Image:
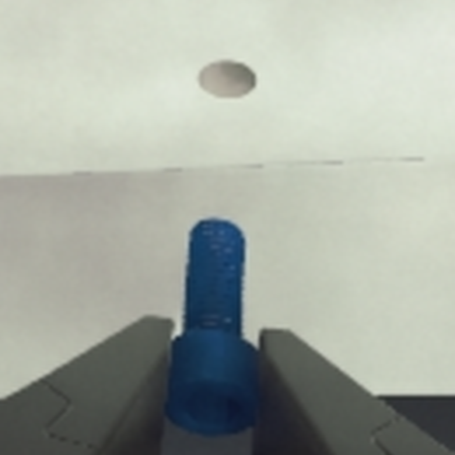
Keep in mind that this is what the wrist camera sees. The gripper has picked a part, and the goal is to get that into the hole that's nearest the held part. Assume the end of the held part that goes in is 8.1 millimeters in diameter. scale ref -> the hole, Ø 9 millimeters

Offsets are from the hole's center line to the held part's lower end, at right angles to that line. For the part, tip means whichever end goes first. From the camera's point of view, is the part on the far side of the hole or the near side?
The far side
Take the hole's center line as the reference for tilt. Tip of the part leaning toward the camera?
No
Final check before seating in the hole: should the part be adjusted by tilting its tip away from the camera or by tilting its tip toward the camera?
It should be adjusted by tilting its tip 8° toward the camera.
